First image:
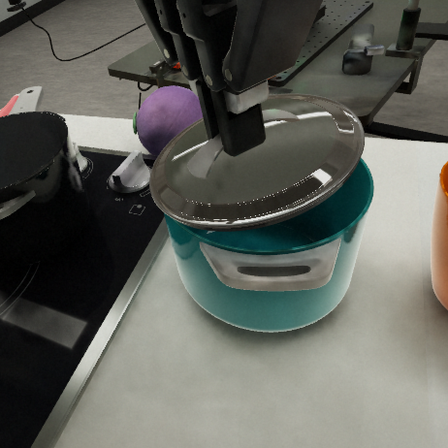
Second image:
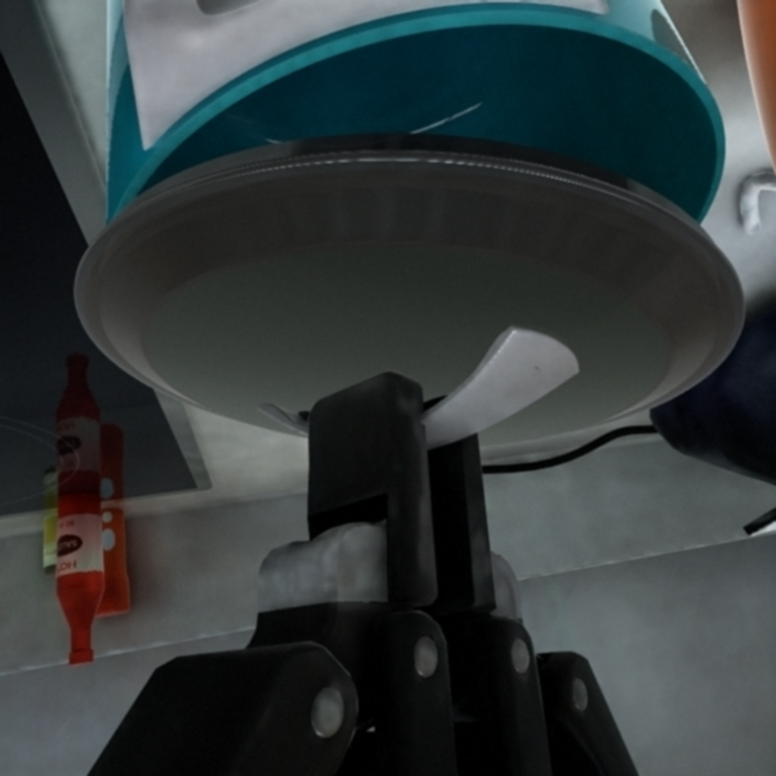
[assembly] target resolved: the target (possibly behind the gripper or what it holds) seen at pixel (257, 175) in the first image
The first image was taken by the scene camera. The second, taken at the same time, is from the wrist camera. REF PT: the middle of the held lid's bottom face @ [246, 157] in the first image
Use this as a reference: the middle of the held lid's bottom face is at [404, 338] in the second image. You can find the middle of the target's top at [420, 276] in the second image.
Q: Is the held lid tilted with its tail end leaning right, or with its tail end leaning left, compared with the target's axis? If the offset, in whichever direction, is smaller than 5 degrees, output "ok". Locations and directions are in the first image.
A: left

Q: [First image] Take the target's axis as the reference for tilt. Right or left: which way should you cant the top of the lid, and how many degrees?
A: Right, 13 degrees

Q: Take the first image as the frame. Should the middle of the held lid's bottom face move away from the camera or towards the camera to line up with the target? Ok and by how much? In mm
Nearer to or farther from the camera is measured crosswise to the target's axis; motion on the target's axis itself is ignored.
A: towards, 0.3 mm

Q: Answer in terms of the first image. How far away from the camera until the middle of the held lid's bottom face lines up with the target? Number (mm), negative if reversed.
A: -0.3
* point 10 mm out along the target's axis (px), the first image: [257, 160]
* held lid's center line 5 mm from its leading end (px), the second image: [403, 363]
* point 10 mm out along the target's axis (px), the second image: [431, 321]
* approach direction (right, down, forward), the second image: [-0.18, -0.91, 0.38]
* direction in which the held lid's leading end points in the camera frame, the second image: [0.04, -0.93, 0.35]
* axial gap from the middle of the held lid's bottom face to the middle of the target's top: 12.5 mm
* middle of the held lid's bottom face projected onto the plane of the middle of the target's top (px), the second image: [392, 282]
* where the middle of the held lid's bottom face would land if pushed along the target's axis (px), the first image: [247, 175]
